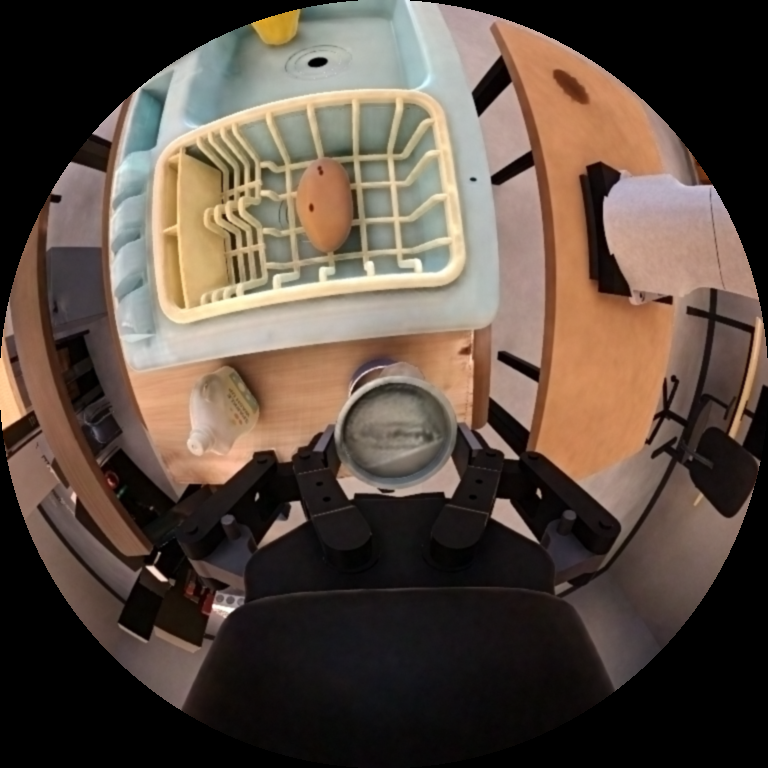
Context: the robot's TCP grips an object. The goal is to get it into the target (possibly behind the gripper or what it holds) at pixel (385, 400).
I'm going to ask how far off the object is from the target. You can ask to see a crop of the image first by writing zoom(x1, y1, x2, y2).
zoom(270, 290, 500, 520)
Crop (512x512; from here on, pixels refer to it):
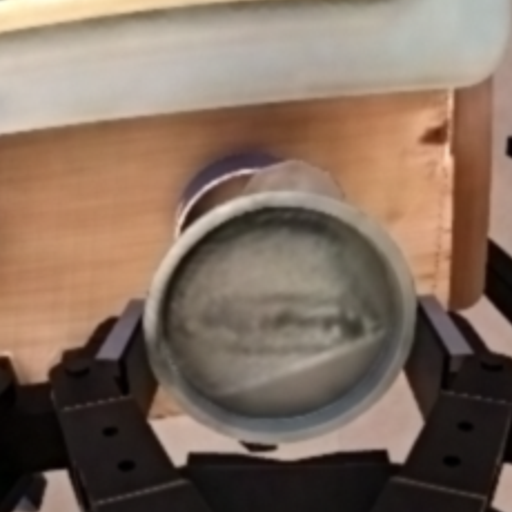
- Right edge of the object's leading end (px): (388,282)
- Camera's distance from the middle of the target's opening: 22.5 cm
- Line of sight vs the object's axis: 24°
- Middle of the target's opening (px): (256,246)
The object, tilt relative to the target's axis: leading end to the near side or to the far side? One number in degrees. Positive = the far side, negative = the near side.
8
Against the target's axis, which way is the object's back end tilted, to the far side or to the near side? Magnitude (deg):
Near side, 8°
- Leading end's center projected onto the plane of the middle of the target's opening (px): (246,206)
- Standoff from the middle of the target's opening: 79.9 mm
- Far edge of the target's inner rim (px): (275,311)
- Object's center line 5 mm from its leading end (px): (282,324)
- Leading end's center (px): (279,316)
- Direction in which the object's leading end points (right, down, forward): [-0.08, -0.22, 0.97]
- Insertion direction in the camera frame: [-0.11, -0.34, 0.93]
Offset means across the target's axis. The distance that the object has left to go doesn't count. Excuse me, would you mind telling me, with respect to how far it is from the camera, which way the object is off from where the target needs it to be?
Too near the camera
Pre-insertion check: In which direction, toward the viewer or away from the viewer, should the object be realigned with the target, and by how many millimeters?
Away from the viewer, 17.1 mm
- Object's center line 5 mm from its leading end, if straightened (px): (283,326)
